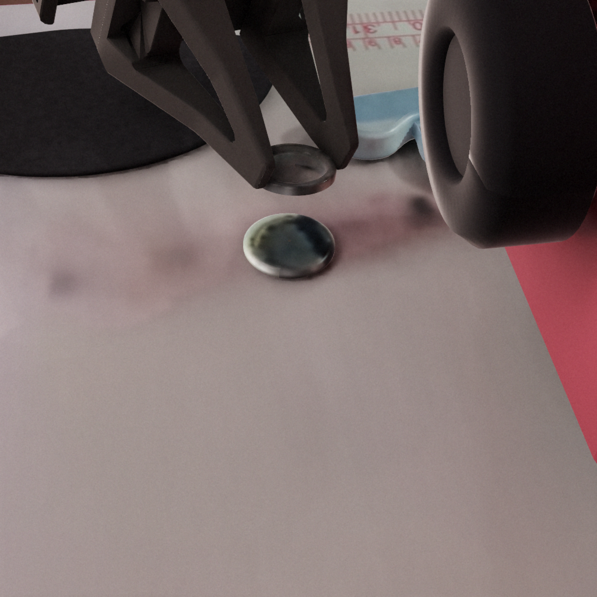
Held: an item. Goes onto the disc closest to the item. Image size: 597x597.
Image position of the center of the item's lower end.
(292, 172)
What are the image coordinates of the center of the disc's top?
(289, 240)
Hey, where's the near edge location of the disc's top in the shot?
(287, 272)
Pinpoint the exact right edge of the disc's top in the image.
(334, 242)
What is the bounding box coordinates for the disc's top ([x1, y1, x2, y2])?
[244, 211, 334, 271]
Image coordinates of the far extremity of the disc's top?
(290, 210)
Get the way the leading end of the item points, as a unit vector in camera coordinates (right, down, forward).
[-0.04, 0.80, 0.59]
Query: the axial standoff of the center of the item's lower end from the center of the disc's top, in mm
28.8 mm
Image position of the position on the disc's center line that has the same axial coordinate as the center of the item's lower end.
(292, 171)
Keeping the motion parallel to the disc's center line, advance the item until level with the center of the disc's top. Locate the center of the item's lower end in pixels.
(289, 241)
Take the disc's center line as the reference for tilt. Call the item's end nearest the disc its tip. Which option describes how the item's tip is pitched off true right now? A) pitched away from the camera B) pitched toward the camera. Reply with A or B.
B
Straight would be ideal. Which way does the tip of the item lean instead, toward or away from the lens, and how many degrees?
Toward the lens, 8°
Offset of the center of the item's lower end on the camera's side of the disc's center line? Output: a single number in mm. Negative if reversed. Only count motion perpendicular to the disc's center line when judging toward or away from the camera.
0.4
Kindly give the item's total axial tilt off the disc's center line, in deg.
8°
